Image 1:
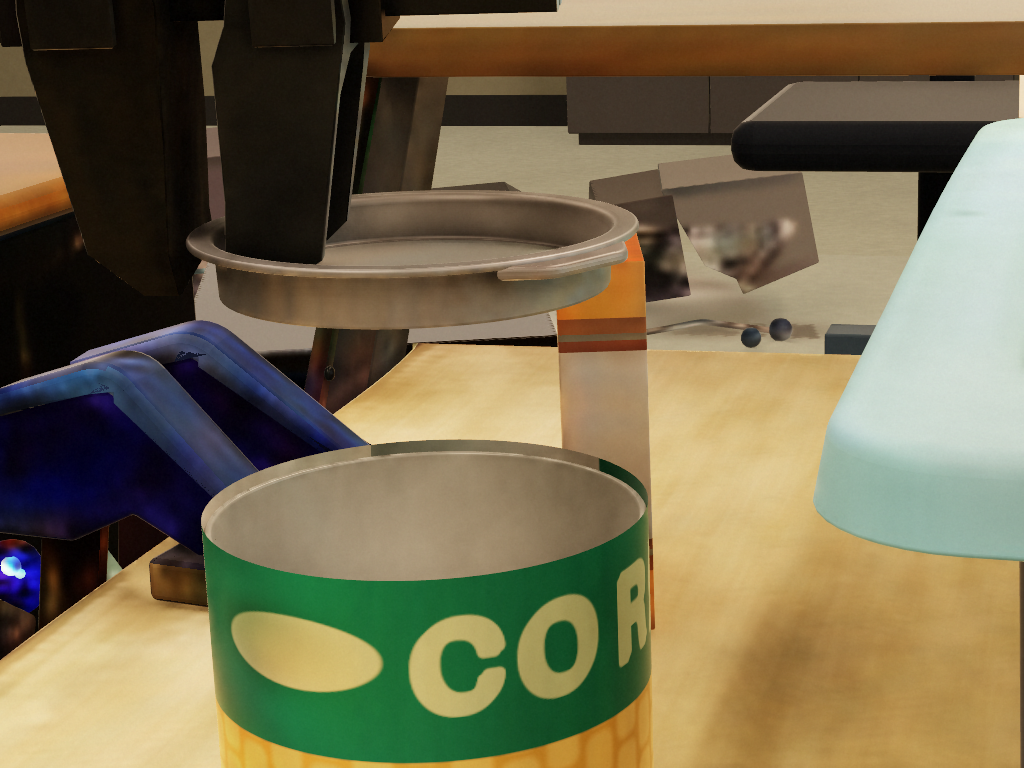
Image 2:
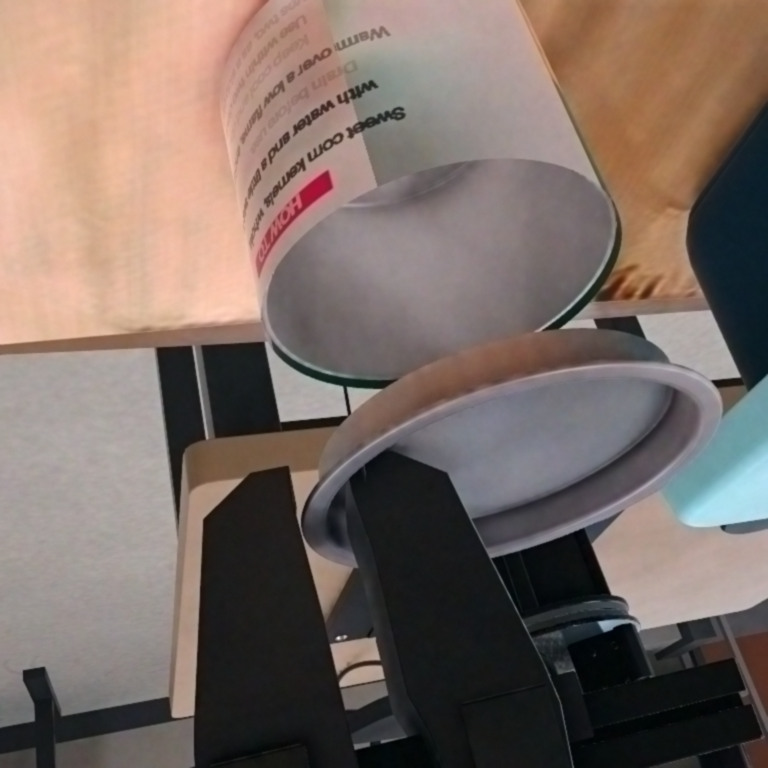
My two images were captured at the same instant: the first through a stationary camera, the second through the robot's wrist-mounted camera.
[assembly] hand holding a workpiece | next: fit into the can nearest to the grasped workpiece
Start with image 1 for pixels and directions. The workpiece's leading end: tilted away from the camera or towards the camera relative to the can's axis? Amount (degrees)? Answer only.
1 deg towards
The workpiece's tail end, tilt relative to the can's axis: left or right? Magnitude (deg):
0 deg
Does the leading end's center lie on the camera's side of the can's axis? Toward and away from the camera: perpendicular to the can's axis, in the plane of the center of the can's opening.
No
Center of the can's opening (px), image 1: x=426, y=515
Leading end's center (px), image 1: x=414, y=286
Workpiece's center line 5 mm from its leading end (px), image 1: x=413, y=252
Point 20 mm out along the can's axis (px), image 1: x=419, y=383
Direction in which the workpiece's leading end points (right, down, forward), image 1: [0.03, 0.97, 0.25]
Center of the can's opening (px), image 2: x=441, y=283
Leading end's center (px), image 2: x=494, y=435
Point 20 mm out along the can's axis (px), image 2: x=471, y=378
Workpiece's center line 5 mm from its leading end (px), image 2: x=503, y=463
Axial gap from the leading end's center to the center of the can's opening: 33.3 mm
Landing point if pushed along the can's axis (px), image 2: x=439, y=267
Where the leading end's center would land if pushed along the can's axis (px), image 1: x=425, y=504
